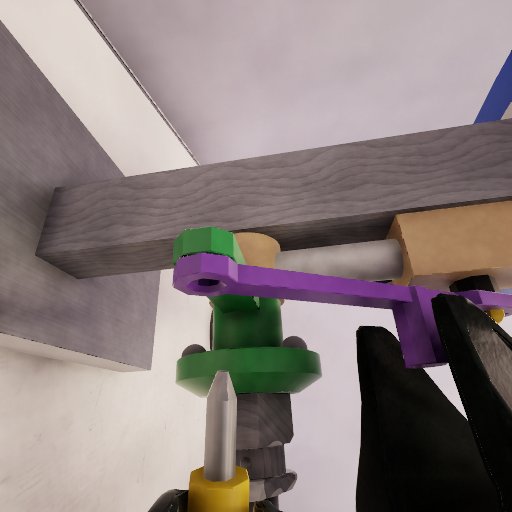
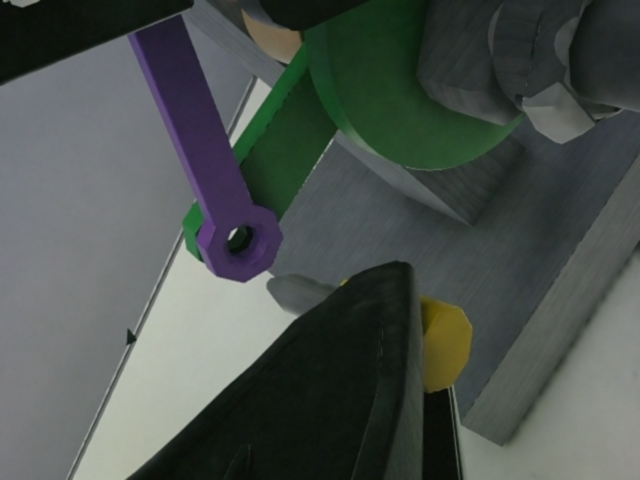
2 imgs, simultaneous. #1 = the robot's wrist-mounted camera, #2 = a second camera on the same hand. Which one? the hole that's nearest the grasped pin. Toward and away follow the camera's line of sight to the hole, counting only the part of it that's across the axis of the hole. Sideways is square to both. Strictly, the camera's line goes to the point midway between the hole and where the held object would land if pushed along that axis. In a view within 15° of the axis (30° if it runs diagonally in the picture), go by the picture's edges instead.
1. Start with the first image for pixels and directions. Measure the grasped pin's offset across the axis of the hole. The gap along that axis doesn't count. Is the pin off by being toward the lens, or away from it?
Toward the lens, 4.5 mm.
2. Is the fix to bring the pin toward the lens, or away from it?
Away from the lens, 4.5 mm.
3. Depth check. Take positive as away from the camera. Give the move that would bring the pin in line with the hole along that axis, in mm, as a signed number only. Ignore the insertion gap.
+4.5
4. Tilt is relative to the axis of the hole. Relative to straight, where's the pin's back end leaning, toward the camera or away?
It's leaning away from the camera.
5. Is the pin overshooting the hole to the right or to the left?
right
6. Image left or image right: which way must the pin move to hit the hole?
Image left
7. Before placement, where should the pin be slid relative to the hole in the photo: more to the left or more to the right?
It should be slid more to the left.
